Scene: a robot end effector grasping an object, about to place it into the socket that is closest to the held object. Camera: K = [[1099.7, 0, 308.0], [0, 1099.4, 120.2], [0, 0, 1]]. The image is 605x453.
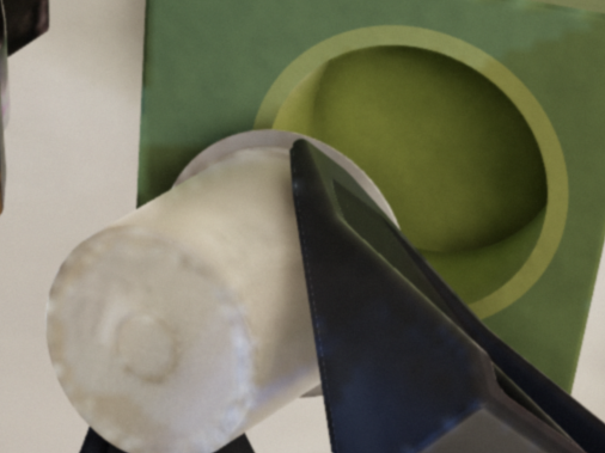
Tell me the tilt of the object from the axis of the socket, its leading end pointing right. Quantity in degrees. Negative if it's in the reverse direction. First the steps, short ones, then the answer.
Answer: Leading end at (278, 264)
30 mm back along its center line: (195, 315)
If it were straight, that would be at (212, 345)
The difference has a component of 17.2 px left
At about 5.85 px/mm, that's 17.2 / 5.85 = 2.9 mm
Its tail end leans asin(2.9 / 30) = 6° that way, so its leading end points right
Final answer: +6
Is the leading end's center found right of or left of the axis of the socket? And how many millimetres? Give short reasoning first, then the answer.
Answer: Leading end at (278, 264), socket at (401, 183)
Gap along the axis ≈ 8.2 mm
Pushed straight in, it lands at (293, 246)
Its miss has a component of 107.5 px left
Scale that way ≈ 5.22 px/mm
Offset = 107.5 / 5.22 = 20.6 mm
Final answer: 20.6 mm left
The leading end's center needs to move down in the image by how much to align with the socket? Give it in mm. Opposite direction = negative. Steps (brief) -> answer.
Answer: Leading end at (278, 264), socket at (401, 183)
Gap along the axis ≈ 8.2 mm
Pushed straight in, it lands at (293, 246)
Its miss has a component of 77.5 px down in the image
Scale that way ≈ 4.94 px/mm
Offset = 77.5 / 4.94 = 15.7 mm
Final answer: -15.7
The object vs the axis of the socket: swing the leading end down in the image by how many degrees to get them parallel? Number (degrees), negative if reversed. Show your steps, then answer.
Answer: Leading end at (278, 264)
30 mm back along its center line: (195, 315)
If it were straight, that would be at (212, 345)
The difference has a component of 25.7 px up in the image
At about 5.53 px/mm, that's 25.7 / 5.53 = 4.6 mm
Its tail end leans asin(4.6 / 30) = 9° that way, so its leading end points down in the image
Final answer: -9
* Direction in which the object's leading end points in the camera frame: [0.41, -0.15, 0.90]
